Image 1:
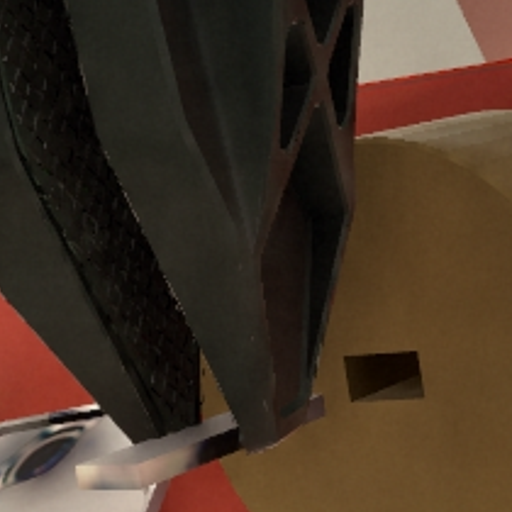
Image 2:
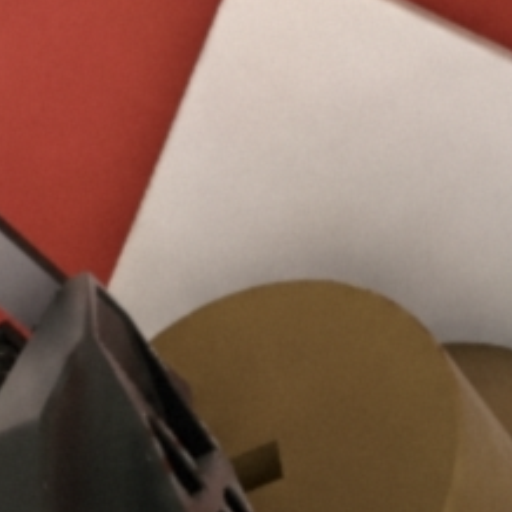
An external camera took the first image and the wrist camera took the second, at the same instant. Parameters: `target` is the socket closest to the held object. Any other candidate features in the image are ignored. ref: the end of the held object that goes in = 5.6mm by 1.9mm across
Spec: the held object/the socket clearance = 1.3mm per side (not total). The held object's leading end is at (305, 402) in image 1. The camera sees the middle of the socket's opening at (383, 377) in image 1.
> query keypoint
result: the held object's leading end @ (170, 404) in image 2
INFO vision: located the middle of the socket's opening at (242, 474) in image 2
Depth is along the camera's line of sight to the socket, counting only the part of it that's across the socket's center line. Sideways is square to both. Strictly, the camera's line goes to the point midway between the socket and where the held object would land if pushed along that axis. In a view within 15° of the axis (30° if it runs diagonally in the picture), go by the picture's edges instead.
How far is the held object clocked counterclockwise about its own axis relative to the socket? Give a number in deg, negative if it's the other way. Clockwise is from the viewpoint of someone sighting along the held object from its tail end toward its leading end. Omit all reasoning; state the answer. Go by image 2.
-1
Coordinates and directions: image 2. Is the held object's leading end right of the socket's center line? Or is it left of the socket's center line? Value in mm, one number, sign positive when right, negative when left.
-0.5
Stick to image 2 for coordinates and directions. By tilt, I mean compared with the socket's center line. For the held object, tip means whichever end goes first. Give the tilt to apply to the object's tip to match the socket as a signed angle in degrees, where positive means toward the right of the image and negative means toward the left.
-5°
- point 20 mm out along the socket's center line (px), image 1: (262, 424)
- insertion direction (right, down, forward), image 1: [0.54, -0.18, 0.82]
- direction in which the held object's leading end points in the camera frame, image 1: [0.49, -0.14, 0.86]
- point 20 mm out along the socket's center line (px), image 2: (137, 361)
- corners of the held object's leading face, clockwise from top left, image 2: (148, 405), (190, 385), (192, 402), (150, 422)
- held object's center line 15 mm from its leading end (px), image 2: (75, 322)
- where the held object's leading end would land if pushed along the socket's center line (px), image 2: (240, 479)
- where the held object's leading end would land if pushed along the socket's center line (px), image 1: (385, 371)
